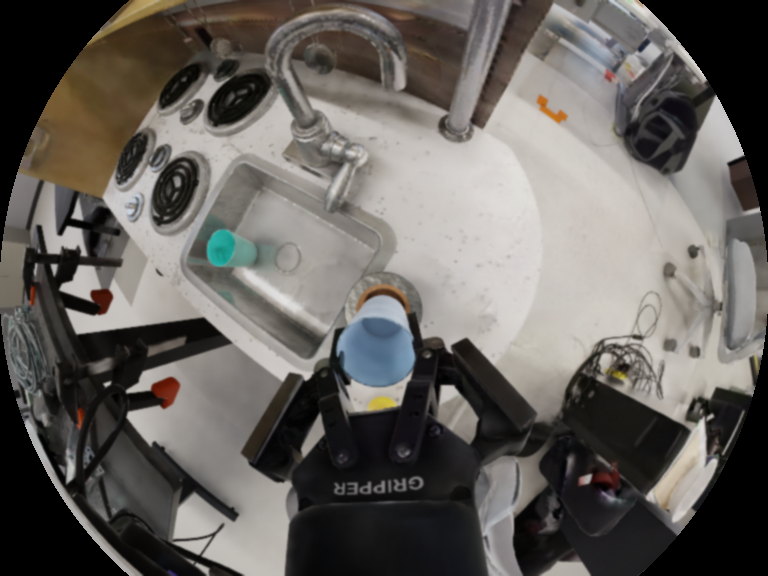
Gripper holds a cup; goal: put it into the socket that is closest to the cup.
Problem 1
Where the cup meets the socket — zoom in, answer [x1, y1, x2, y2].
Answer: [340, 280, 440, 380]
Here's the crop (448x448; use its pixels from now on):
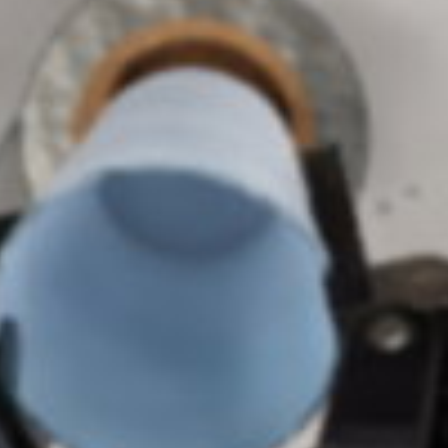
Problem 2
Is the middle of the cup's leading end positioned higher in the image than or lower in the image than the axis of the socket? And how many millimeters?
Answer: lower, 3.6 mm
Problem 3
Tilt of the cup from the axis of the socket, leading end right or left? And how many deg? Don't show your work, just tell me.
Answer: 0°
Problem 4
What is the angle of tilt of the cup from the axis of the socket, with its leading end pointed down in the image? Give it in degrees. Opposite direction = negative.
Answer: -14
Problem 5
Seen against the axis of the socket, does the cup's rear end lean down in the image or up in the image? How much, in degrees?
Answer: down, 14°
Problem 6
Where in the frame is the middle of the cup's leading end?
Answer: (191, 165)
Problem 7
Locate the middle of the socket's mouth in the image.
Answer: (192, 139)
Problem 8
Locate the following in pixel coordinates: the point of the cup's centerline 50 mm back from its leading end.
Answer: (171, 281)
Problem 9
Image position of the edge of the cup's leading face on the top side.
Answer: (189, 66)
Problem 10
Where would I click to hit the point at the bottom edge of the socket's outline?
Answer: (192, 240)
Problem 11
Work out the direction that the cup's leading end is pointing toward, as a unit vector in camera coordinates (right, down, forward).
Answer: [0.05, -0.23, 0.97]
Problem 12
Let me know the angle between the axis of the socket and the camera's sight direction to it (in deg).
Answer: 5°
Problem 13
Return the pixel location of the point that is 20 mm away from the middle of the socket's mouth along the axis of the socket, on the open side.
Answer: (186, 146)
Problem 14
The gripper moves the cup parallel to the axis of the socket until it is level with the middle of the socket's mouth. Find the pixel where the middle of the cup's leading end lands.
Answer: (196, 157)
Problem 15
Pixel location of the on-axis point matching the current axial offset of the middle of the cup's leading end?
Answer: (187, 146)
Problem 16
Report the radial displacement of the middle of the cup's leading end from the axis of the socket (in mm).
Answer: 3.7 mm
